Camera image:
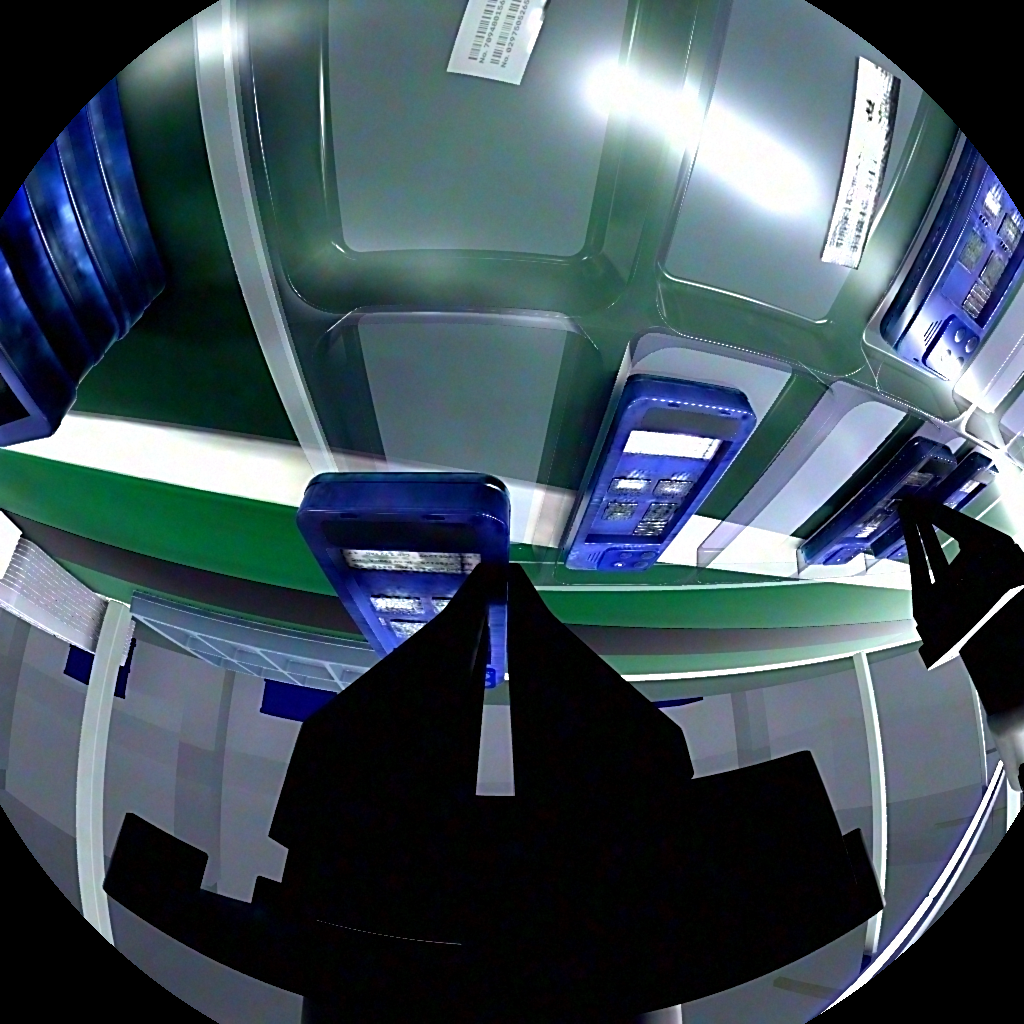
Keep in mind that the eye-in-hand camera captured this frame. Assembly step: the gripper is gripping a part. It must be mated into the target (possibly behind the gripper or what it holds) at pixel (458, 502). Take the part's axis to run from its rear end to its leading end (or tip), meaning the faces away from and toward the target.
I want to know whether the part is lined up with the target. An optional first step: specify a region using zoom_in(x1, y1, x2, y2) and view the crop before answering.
zoom_in(180, 230, 790, 840)
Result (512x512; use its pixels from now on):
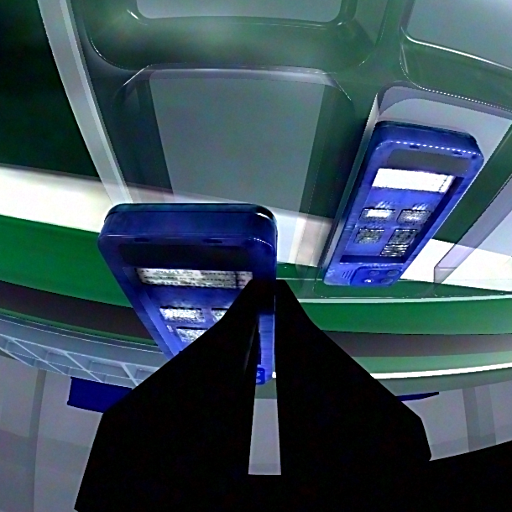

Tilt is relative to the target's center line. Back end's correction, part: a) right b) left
a

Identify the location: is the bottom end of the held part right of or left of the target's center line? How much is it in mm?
4.3 mm left

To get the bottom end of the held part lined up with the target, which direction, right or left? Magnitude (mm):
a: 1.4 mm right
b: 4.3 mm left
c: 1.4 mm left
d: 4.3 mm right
d

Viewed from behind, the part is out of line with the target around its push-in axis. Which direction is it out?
Counterclockwise

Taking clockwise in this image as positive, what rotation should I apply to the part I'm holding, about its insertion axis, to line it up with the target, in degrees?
+3°

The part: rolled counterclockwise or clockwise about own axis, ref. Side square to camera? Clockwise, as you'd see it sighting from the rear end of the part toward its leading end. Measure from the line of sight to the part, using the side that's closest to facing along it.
counterclockwise

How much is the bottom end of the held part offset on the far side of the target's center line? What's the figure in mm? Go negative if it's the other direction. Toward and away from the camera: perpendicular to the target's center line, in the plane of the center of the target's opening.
8.4

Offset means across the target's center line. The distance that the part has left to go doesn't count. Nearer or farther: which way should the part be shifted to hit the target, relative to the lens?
Nearer

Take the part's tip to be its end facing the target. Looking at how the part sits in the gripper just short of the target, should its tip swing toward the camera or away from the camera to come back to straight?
Its tip should swing 8° toward the camera.

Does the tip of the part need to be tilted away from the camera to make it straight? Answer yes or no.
no

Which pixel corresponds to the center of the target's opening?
(233, 228)

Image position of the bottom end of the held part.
(217, 309)

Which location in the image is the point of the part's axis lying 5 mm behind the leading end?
(216, 319)

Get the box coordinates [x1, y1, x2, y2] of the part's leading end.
[114, 200, 282, 361]

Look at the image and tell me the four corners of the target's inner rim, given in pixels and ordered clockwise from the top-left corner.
(100, 83), (365, 90), (299, 297), (177, 292)

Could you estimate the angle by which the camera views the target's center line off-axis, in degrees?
56

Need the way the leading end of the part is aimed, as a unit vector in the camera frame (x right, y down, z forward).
[0.00, -0.75, 0.66]

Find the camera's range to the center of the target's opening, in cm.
16.1 cm

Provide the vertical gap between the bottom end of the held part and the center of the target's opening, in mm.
37.5

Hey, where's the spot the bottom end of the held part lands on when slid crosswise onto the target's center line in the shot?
(228, 303)

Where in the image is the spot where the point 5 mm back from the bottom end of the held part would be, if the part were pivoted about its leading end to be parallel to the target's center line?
(217, 320)

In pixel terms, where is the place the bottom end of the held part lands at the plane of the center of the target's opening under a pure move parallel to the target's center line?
(224, 237)
